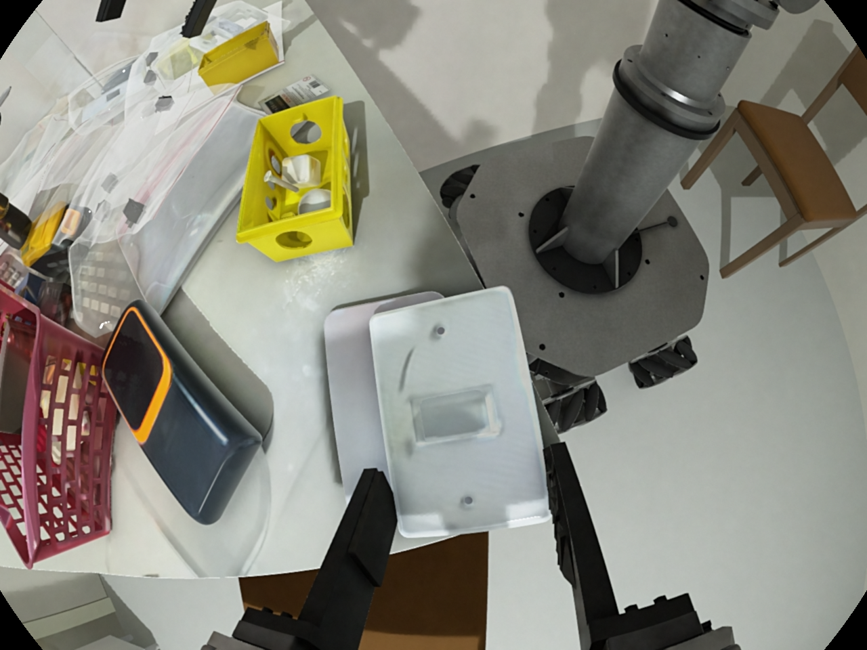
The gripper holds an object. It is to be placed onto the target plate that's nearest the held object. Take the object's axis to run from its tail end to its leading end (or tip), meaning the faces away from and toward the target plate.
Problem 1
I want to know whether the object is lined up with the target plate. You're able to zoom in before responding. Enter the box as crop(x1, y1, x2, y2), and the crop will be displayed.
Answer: crop(280, 160, 700, 580)
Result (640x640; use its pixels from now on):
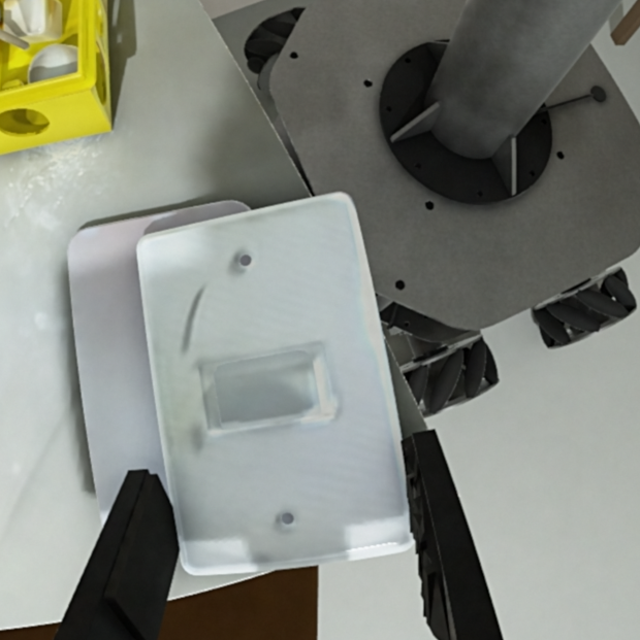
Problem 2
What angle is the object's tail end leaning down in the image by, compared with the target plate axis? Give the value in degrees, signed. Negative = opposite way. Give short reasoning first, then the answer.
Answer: Leading end at [269, 388]
10 mm back along its center line: [262, 388]
If it were straight, that would be at [268, 388]
The difference has a component of 0.0 px down in the image
At about 3.53 px/mm, that's 0.0 / 3.53 = 0.0 mm
Its tail end leans asin(0.0 / 10) = 0° that way
Answer: 0
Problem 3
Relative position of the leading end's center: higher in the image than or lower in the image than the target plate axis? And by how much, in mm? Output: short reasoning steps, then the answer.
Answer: Leading end at [269, 388], target plate at [175, 378]
Gap along the axis ≈ 10.3 mm
Pushed straight on, it lands at [270, 388]
Its miss has a component of 9.5 px down in the image
Scale that way ≈ 3.09 px/mm
Offset = 9.5 / 3.09 = 3.1 mm
Answer: 3.1 mm lower
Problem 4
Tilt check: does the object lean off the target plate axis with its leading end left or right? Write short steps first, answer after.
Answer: Leading end at [269, 388]
10 mm back along its center line: [262, 388]
If it were straight, that would be at [268, 388]
The difference has a component of 5.2 px left
At about 3.57 px/mm, that's 5.2 / 3.57 = 1.5 mm
Its tail end leans asin(1.5 / 10) = 9° that way, so its leading end points right
Answer: Right
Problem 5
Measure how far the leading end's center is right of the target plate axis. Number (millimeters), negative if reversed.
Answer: 30.5
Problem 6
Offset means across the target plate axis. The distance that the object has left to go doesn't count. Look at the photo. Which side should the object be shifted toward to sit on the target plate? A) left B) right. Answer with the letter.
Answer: A
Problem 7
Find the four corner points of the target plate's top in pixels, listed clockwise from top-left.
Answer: [64, 230], [248, 195], [306, 534], [105, 554]
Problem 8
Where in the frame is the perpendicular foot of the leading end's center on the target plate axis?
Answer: [168, 378]
